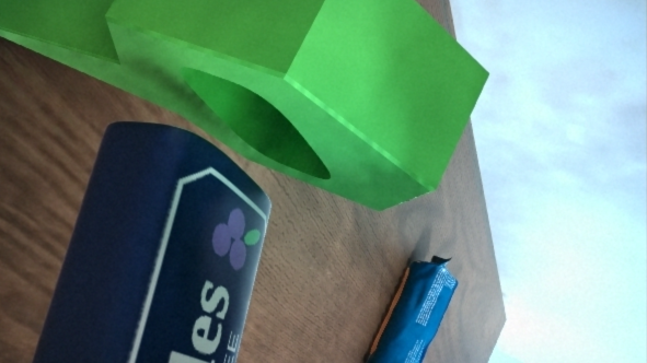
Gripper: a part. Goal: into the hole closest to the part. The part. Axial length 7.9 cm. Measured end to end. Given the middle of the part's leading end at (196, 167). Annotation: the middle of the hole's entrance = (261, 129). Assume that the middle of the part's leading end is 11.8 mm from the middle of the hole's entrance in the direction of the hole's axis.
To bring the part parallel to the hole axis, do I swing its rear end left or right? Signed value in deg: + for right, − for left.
-13
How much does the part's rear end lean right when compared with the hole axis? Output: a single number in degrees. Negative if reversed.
13
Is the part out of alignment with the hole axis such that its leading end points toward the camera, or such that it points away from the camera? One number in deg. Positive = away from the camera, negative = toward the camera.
9
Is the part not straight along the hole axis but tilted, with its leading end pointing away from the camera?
yes
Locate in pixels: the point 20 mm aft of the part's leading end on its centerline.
(167, 275)
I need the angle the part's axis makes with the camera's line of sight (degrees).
73
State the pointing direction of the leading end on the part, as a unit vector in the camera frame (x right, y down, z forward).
[0.20, -0.93, 0.32]
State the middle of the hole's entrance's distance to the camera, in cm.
13.6 cm
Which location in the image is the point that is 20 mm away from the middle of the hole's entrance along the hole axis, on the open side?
(210, 225)
